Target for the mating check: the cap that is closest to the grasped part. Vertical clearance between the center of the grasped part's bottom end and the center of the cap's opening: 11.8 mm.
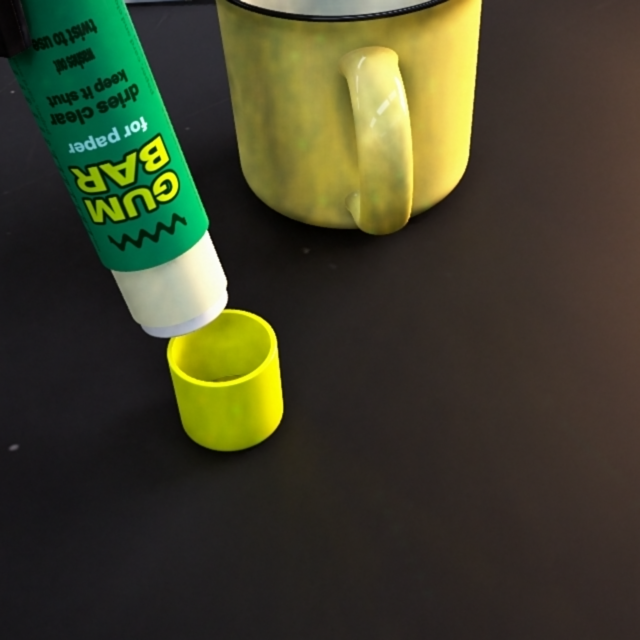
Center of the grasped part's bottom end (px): (185, 311)
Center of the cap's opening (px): (221, 346)
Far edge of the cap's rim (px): (215, 313)
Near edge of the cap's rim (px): (228, 381)
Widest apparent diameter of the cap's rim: 99 px
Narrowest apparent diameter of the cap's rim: 68 px
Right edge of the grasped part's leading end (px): (228, 296)
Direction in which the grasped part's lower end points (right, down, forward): [0.27, 0.79, 0.55]
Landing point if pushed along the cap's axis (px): (190, 342)

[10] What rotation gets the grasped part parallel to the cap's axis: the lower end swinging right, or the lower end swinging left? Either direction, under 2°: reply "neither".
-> Left

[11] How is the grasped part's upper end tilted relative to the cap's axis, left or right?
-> Left

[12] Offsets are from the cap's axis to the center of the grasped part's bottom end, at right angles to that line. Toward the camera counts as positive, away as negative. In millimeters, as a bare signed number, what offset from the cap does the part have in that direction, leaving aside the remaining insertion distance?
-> -3.9

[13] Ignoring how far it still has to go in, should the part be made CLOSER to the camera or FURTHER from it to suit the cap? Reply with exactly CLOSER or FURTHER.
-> CLOSER

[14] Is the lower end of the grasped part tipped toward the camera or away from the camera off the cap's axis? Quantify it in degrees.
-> Toward, 10.4°

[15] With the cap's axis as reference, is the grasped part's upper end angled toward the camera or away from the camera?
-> Away
